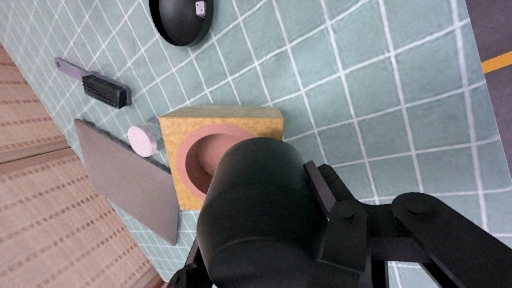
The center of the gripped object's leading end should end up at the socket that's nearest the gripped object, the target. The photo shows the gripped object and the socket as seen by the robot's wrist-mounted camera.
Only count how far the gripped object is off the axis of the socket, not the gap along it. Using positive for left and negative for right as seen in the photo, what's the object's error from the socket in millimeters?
-35.1 mm
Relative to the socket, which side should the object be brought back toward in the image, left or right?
Left
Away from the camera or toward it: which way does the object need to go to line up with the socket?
away
